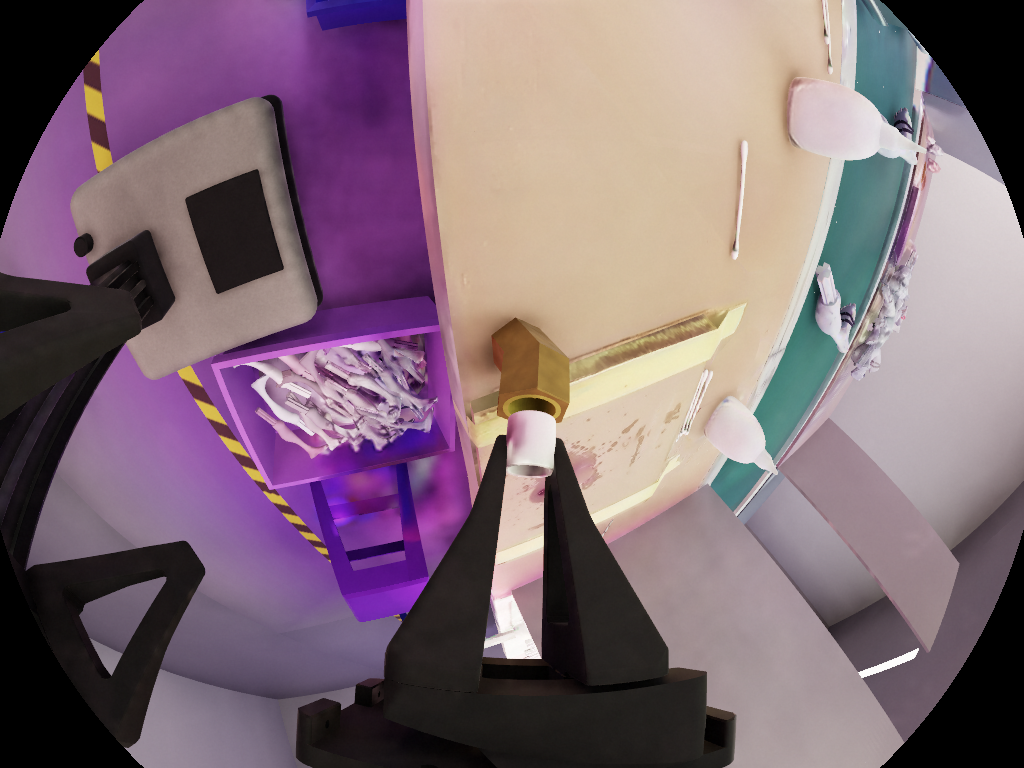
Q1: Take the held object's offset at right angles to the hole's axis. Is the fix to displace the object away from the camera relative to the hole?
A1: Yes

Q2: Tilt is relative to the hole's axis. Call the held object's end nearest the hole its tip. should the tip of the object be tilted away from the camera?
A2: yes
